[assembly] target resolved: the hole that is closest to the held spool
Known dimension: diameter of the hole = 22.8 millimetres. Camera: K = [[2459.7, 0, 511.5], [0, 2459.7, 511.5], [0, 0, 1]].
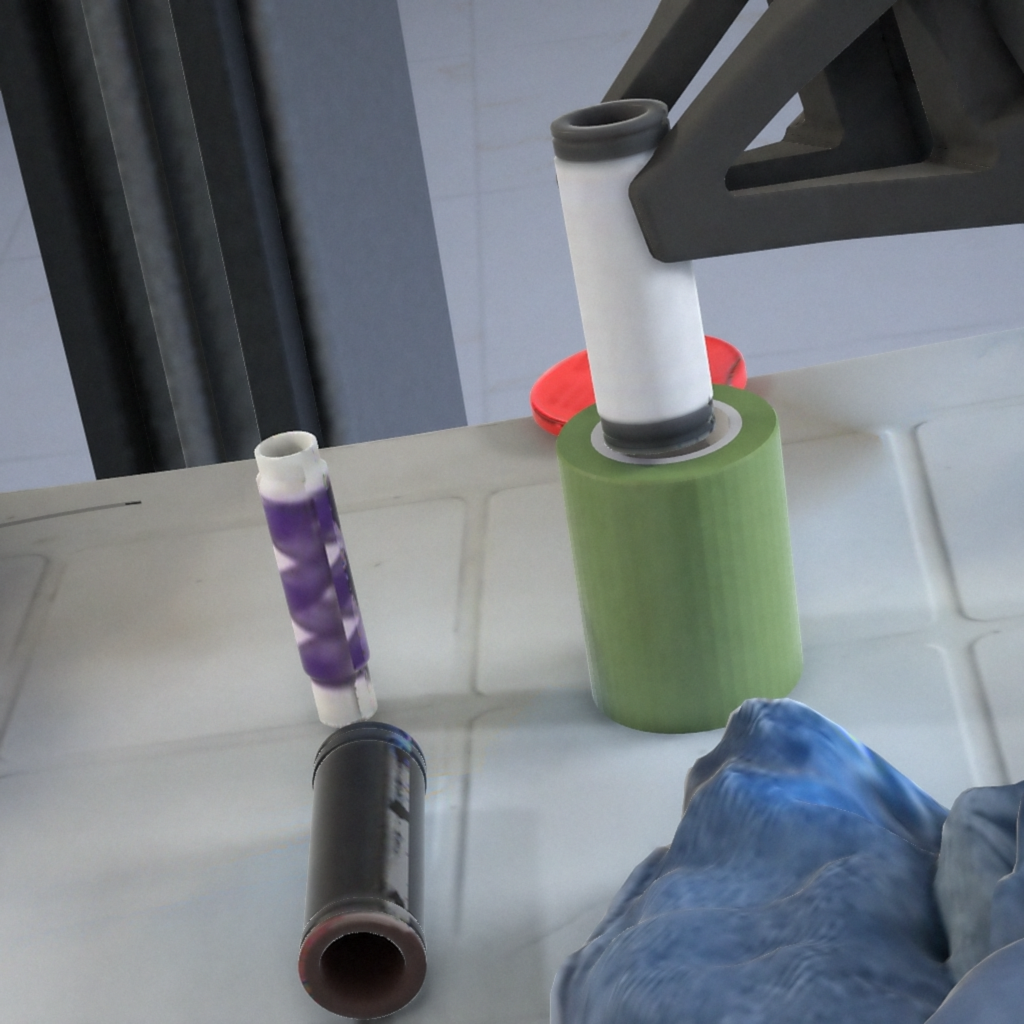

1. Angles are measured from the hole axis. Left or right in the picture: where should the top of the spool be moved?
Right

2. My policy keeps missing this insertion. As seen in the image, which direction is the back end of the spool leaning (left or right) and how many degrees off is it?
Left, 1.9 degrees

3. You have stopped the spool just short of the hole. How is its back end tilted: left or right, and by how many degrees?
Left, 1.9°

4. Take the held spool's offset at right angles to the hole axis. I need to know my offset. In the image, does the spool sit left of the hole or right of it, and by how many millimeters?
Left of it, 1.1 mm

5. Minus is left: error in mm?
-1.1 mm

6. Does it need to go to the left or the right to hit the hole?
right

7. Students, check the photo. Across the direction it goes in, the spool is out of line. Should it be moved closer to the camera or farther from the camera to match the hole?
Farther

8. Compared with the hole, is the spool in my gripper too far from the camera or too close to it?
It's too close to the camera.

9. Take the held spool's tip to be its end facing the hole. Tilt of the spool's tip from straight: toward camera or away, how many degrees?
Toward, 5.3°
